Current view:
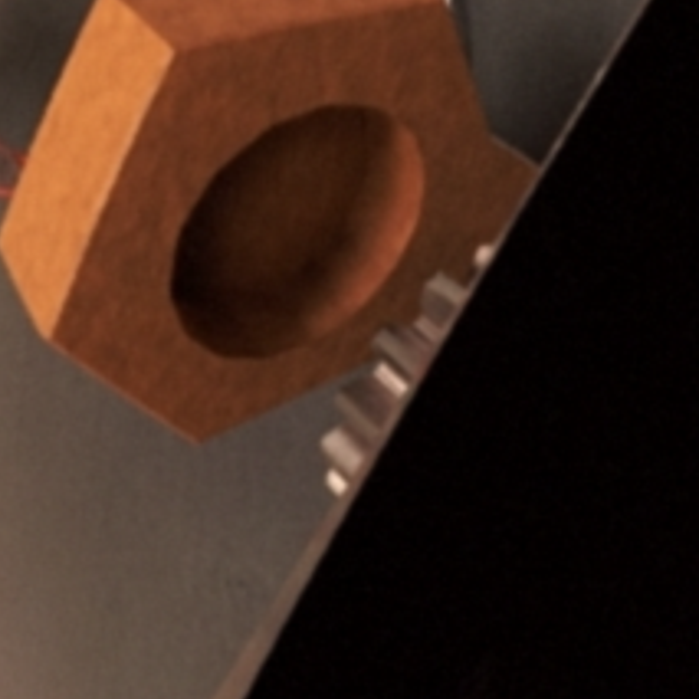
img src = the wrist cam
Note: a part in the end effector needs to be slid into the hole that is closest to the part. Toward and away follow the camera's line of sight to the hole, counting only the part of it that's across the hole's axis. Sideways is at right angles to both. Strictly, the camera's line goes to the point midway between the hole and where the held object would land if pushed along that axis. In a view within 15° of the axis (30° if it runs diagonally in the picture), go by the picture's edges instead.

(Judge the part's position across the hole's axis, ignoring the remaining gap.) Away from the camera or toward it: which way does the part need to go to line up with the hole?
toward

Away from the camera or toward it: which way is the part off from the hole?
away

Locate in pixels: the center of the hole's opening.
(306, 240)

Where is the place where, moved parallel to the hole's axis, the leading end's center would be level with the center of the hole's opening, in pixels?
(327, 257)

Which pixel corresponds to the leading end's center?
(446, 372)

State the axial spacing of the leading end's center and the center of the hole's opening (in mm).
27 mm

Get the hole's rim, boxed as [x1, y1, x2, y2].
[170, 105, 424, 358]

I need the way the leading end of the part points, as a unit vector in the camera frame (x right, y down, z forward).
[-0.70, -0.54, 0.47]

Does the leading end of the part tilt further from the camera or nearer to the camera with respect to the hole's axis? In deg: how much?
nearer, 2°
